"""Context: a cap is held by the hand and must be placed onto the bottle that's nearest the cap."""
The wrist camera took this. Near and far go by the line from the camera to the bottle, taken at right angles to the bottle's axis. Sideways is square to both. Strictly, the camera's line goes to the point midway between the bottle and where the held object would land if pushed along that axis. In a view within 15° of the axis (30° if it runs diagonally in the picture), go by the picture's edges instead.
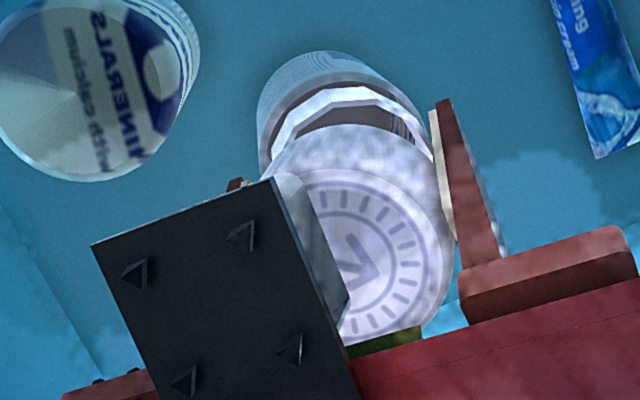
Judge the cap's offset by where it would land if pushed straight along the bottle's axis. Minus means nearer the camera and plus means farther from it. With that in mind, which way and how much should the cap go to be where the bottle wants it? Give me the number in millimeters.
-5.7 mm
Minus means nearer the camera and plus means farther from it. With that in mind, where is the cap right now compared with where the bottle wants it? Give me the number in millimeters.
+5.7 mm
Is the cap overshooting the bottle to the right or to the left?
left
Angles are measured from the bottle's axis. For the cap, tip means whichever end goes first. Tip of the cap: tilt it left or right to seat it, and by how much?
Left by 15°
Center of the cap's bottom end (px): [353, 220]
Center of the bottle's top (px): [357, 182]
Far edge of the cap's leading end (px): [392, 303]
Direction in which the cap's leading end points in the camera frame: [0.16, -0.36, 0.92]
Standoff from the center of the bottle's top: 6.9 mm
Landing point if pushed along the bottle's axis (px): [349, 211]
